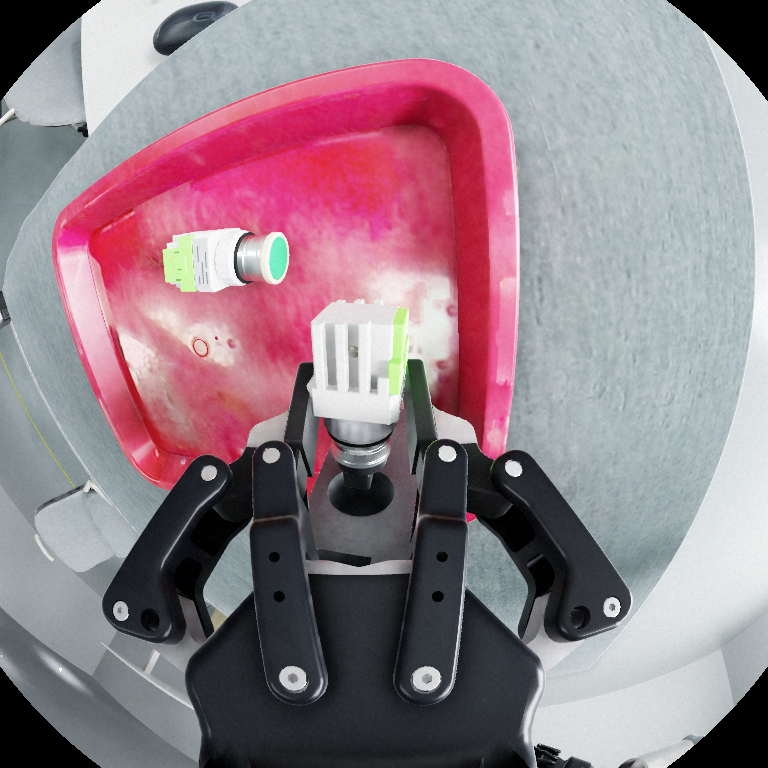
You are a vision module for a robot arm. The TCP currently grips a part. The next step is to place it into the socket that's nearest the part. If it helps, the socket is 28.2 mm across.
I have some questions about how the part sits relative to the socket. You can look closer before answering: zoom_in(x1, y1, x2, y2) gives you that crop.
zoom_in(210, 250, 540, 580)
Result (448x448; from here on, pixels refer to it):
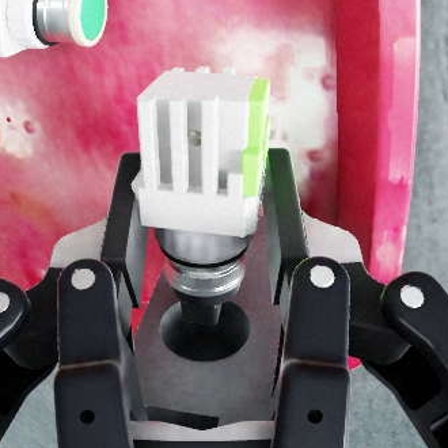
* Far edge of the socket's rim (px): (203,295)
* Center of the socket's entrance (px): (204,326)

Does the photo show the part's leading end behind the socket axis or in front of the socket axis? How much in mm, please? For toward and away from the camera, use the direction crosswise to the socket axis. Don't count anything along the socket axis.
8.9 mm behind

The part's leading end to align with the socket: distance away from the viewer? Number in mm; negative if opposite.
-8.9
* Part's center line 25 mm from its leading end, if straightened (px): (203,239)
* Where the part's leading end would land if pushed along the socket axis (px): (205,306)
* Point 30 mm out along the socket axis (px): (202,251)

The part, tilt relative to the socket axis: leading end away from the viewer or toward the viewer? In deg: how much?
1° away
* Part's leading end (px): (205,301)
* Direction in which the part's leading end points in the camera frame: [-0.03, 0.87, 0.50]
